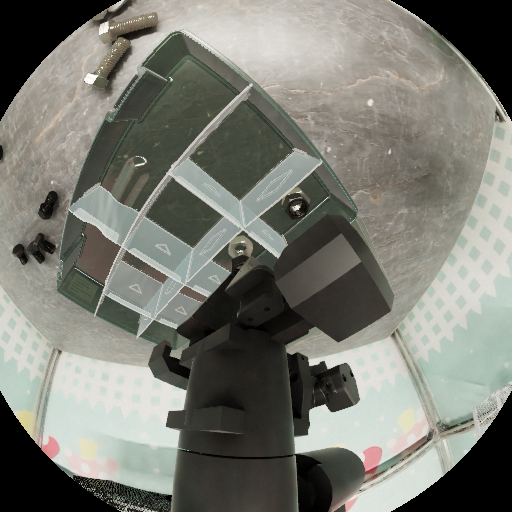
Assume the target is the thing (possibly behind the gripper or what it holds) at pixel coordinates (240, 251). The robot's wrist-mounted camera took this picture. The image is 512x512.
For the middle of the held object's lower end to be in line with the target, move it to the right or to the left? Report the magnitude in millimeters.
0 mm
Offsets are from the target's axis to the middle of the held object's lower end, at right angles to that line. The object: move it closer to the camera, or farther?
Closer
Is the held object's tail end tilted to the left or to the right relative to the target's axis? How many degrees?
1 deg right
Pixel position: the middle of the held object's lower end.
[241, 263]
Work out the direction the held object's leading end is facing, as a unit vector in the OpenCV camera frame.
[-0.14, -0.66, 0.74]
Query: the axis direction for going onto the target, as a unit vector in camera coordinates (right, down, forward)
[-0.12, -0.62, 0.77]
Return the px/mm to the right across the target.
1.0
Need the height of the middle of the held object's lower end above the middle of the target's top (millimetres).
16
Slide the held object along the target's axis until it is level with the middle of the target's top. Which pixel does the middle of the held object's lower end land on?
[240, 253]
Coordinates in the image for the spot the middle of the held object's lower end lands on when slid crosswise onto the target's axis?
[241, 261]
